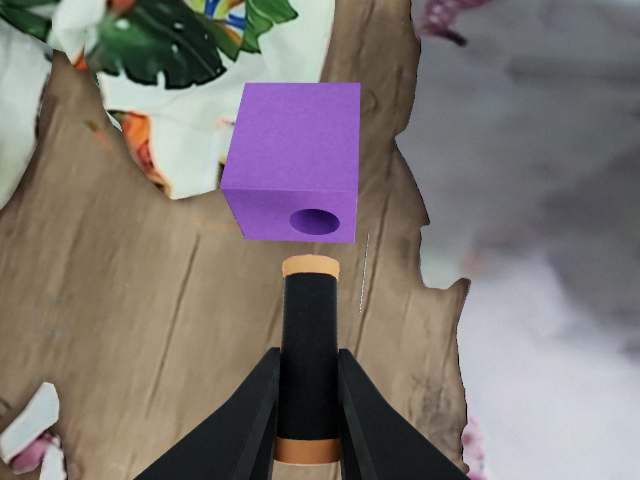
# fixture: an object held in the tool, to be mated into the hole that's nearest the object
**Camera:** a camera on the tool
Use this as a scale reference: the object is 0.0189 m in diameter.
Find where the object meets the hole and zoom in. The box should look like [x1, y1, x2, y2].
[140, 100, 510, 470]
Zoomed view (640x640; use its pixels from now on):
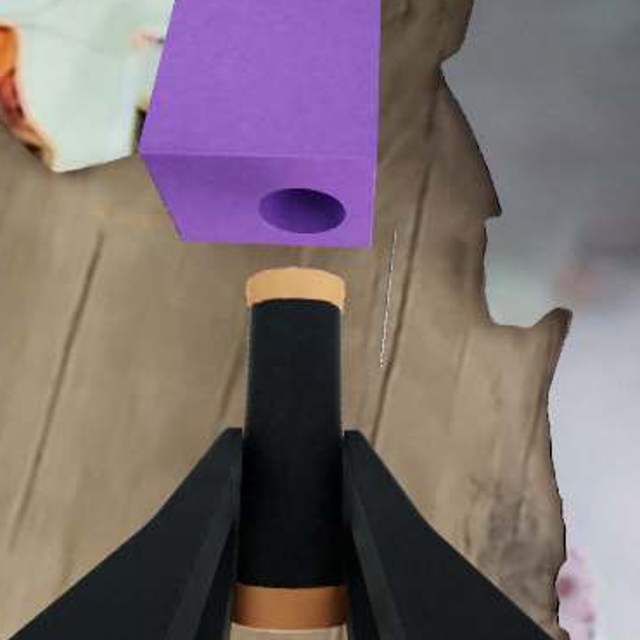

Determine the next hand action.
Swing the object's back end 3.7 degrees left and 5.8 degrees closer to the camera, pivoting on its leading end. Move the object 9.8 mm farther from the camera. Then slide it straight in.
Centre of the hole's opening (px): [301, 212]
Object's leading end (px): [295, 282]
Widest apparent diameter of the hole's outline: 88 px
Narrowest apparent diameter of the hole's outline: 45 px
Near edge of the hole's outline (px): [304, 188]
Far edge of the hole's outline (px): [300, 233]
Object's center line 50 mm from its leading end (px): [290, 572]
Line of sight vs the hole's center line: 59.3 degrees
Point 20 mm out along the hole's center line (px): [294, 294]
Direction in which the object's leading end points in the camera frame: [0.01, -0.93, 0.38]
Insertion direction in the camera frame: [0.07, -0.88, 0.47]

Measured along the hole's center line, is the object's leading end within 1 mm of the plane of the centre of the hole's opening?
No
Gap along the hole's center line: 21.8 mm
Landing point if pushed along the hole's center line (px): [304, 188]
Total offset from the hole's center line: 9.8 mm
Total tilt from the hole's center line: 6.9 degrees
